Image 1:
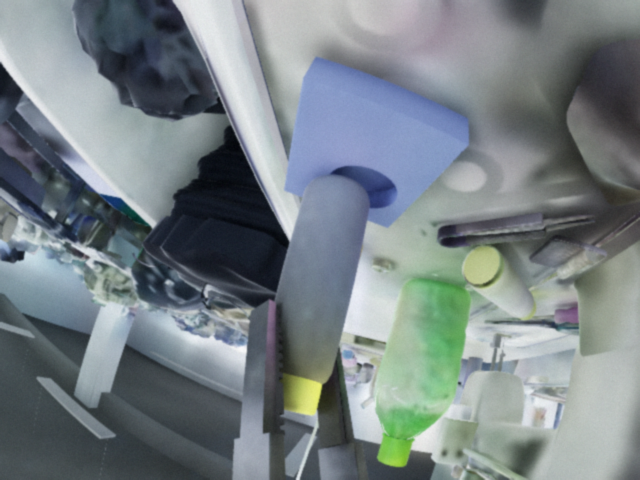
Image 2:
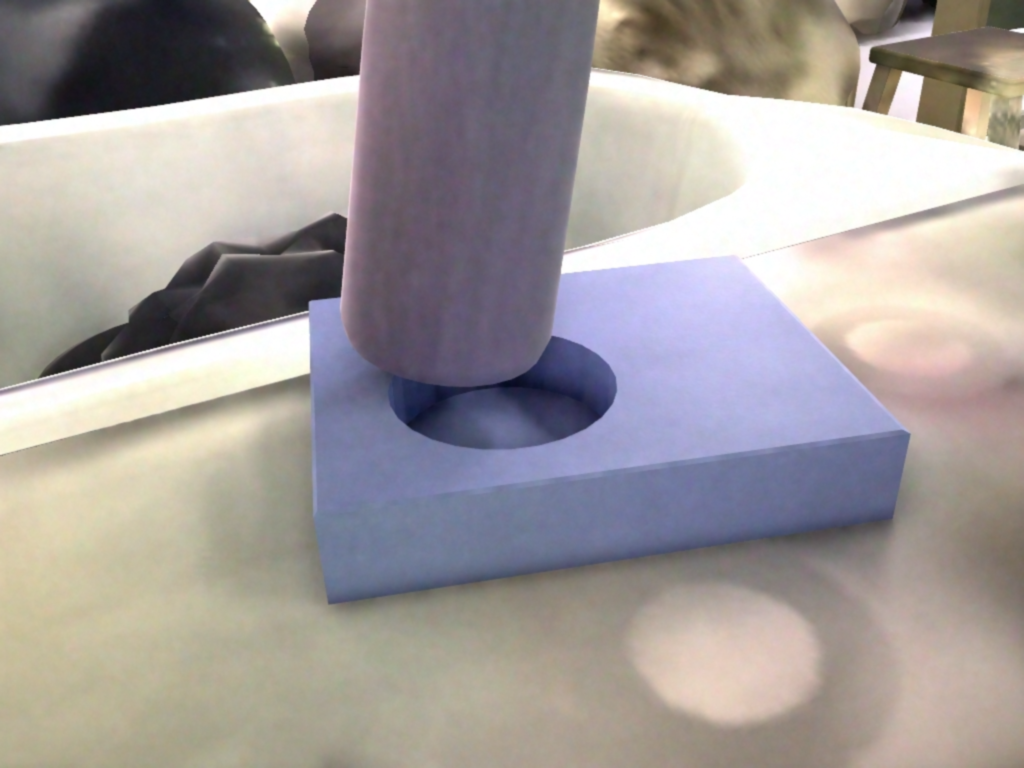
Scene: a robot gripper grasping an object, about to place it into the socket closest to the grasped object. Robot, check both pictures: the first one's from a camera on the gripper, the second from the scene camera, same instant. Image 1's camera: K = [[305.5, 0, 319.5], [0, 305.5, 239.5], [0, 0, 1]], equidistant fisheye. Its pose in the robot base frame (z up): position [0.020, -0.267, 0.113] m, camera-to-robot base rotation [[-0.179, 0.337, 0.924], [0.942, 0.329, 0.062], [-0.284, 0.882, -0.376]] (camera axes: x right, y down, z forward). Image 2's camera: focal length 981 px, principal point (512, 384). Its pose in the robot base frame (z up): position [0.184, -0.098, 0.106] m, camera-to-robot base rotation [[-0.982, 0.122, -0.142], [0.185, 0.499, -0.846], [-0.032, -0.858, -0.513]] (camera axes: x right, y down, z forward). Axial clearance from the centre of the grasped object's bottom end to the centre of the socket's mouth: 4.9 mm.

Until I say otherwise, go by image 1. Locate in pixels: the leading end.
(337, 196)

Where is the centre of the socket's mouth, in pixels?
(362, 188)

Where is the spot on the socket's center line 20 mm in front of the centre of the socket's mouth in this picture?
(353, 219)

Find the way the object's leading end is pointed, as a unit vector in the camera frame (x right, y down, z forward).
[0.21, -0.83, 0.52]

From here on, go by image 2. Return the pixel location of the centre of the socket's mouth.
(502, 384)

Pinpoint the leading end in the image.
(445, 336)

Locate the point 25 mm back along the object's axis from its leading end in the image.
(459, 207)

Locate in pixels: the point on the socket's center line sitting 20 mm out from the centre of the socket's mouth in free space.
(498, 280)

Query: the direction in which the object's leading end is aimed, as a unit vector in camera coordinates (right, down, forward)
[-0.13, 0.85, 0.52]

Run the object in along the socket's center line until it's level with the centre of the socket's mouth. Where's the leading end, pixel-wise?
(446, 359)

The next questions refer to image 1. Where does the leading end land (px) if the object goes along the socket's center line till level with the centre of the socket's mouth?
(339, 189)

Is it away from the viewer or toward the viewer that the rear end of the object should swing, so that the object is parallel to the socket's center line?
Away

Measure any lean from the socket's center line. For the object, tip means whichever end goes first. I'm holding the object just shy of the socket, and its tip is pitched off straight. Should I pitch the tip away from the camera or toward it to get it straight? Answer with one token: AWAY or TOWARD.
TOWARD

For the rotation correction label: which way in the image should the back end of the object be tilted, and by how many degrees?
Left, 3°

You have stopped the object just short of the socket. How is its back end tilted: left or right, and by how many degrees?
Right, 3°

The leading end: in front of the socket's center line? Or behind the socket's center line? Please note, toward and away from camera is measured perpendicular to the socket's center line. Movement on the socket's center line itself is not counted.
Behind

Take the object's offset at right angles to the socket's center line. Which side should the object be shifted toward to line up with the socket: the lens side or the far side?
the lens side
